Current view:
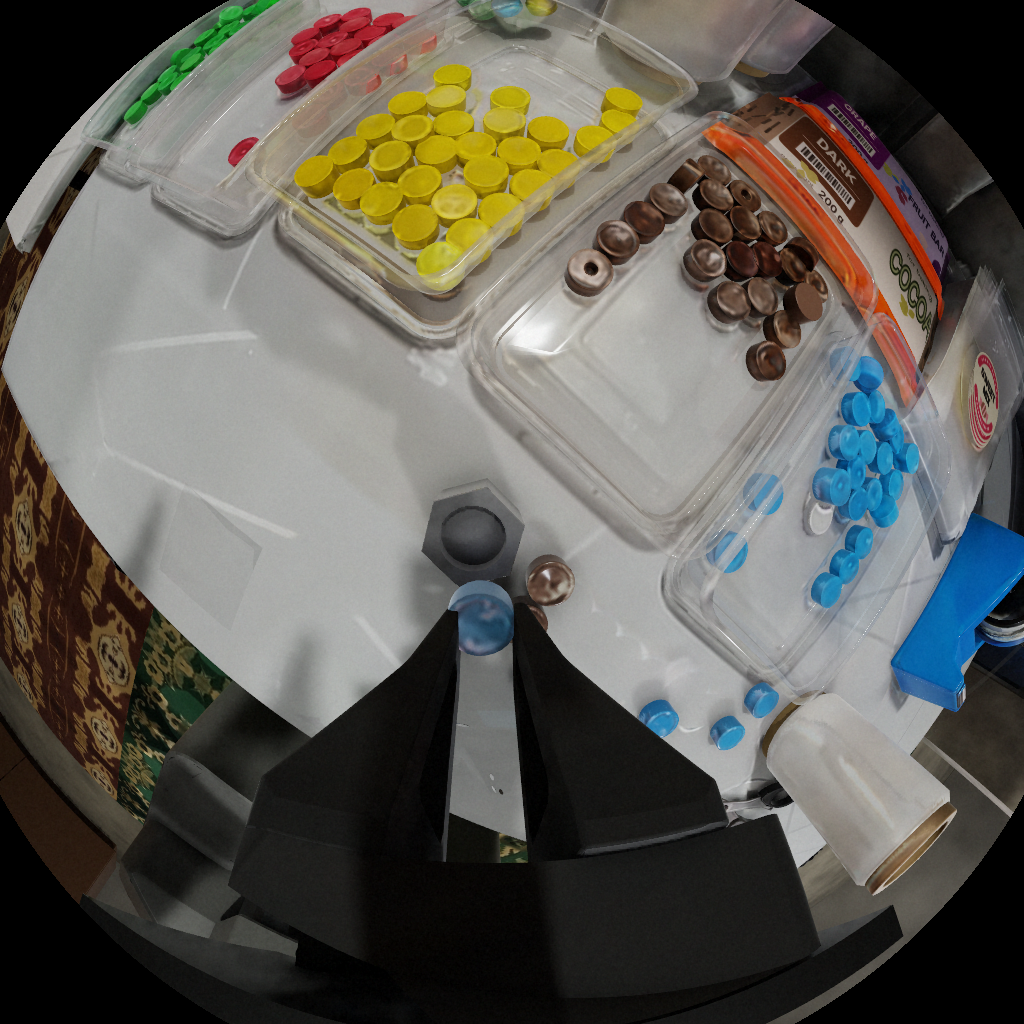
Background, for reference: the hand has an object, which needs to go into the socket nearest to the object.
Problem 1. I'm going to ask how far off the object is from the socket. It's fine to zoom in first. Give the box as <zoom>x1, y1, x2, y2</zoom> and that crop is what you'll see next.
<zoom>330, 420, 590, 680</zoom>
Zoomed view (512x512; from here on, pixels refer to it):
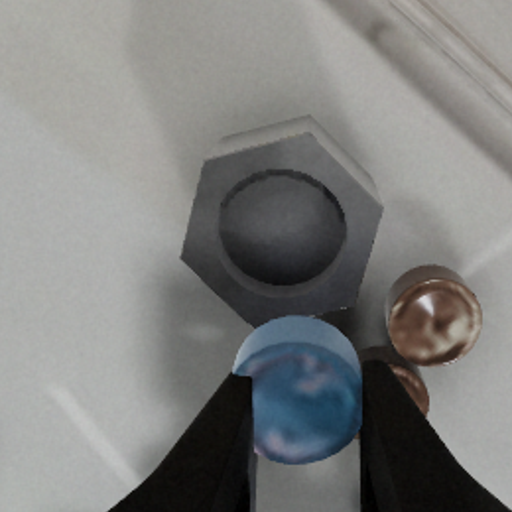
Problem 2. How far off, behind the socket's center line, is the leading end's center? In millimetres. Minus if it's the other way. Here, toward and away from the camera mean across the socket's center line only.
15.6
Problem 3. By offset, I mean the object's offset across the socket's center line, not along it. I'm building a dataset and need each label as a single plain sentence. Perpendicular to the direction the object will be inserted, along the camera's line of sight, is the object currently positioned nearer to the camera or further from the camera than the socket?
It is positioned further from the camera.
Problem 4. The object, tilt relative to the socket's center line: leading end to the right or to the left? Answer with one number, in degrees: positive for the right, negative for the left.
0
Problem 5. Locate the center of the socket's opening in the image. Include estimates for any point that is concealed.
(280, 234)
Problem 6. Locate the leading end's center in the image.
(297, 372)
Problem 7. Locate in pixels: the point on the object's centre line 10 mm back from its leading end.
(295, 401)
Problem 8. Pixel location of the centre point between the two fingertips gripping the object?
(307, 397)
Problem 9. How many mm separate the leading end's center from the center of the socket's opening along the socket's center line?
Unclear when looking along the axis: roughly 10 to 24 mm. A look from the side would help.
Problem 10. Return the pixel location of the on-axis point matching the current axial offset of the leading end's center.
(273, 272)
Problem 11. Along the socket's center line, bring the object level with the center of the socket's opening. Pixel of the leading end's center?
(299, 321)
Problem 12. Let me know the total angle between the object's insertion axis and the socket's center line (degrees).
0
